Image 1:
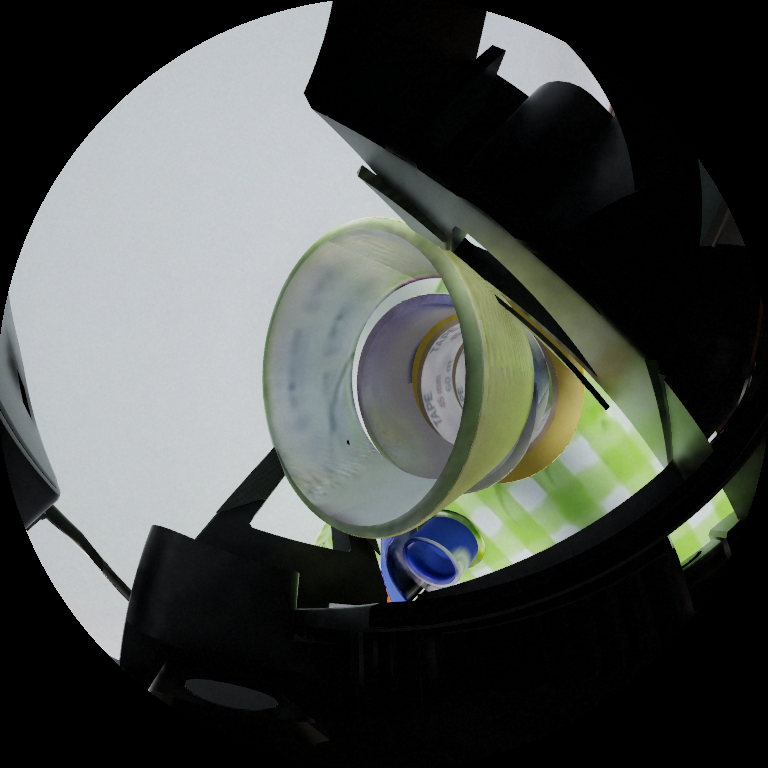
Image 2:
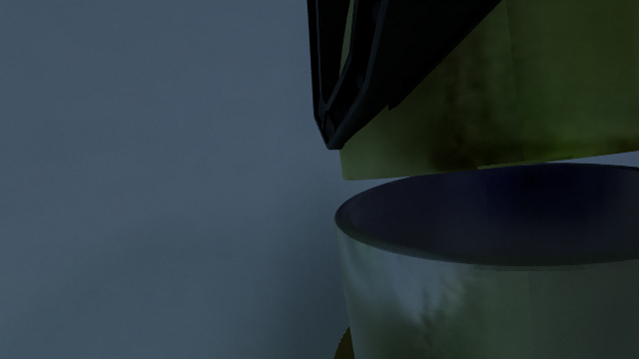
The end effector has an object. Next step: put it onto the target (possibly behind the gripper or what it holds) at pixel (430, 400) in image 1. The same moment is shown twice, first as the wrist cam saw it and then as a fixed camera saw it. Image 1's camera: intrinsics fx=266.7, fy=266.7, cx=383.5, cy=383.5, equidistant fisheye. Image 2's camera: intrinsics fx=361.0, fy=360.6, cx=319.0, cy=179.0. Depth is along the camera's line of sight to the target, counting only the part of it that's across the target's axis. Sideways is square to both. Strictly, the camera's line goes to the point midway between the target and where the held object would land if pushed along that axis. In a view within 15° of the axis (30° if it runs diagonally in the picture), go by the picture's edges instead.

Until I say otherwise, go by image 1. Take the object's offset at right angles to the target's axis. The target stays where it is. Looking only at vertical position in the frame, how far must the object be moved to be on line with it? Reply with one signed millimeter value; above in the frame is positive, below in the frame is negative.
-9.3 mm
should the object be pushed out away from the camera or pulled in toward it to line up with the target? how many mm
pushed out away from the camera, 3.4 mm
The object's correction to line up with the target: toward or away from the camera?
Away
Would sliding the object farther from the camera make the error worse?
No
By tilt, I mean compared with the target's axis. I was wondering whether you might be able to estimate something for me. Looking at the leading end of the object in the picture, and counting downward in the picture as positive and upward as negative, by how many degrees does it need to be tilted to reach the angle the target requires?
-9°
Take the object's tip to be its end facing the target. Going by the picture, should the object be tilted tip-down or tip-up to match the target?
tip-up
